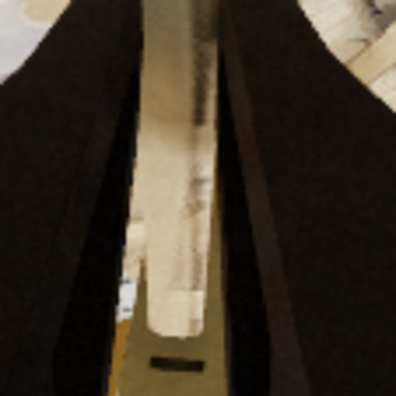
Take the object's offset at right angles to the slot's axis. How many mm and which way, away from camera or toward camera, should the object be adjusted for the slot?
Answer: 2.9 mm away from the camera.
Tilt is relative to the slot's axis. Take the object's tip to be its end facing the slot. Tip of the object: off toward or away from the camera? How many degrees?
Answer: Away, 9°
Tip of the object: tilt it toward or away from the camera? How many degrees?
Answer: Toward, 9°
